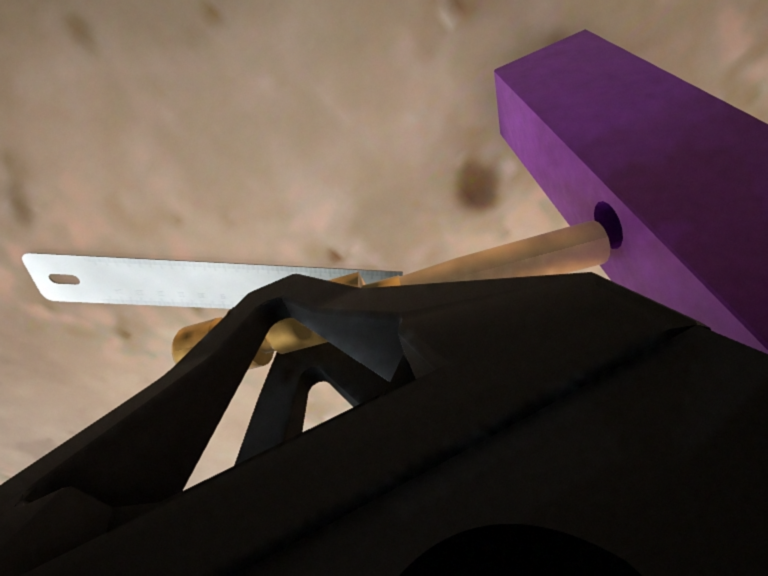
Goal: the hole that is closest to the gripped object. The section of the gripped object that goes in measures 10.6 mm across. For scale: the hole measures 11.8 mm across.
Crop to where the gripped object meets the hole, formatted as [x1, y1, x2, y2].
[400, 110, 660, 370]
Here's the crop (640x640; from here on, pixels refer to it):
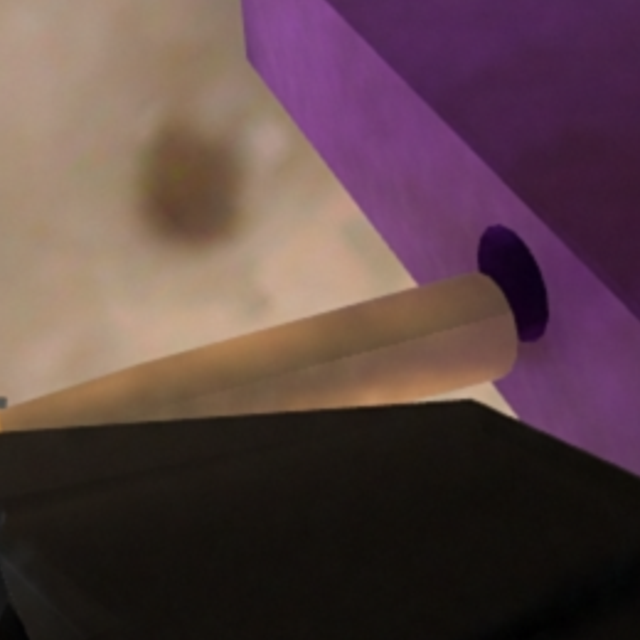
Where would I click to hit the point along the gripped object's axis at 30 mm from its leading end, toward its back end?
(177, 407)
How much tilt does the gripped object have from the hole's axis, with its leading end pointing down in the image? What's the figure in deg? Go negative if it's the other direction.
3
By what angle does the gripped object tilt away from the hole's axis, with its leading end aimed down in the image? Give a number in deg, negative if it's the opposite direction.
3
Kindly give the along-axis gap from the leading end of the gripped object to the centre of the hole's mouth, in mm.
3 mm
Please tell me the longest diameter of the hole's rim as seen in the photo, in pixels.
123 px
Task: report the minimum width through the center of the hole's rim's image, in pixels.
60 px
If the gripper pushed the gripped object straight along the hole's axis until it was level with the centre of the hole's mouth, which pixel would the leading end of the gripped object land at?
(520, 313)
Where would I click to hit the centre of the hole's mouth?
(510, 284)
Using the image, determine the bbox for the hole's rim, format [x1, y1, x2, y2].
[477, 224, 548, 342]
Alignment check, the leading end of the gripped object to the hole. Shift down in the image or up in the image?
Up
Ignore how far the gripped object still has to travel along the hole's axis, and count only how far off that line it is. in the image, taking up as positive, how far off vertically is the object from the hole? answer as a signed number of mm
-3 mm
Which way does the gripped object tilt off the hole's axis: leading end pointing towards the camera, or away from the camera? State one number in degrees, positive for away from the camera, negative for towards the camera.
5
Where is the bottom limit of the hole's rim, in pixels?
(532, 343)
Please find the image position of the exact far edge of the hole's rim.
(484, 294)
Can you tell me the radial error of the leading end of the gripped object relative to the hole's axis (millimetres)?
3 mm
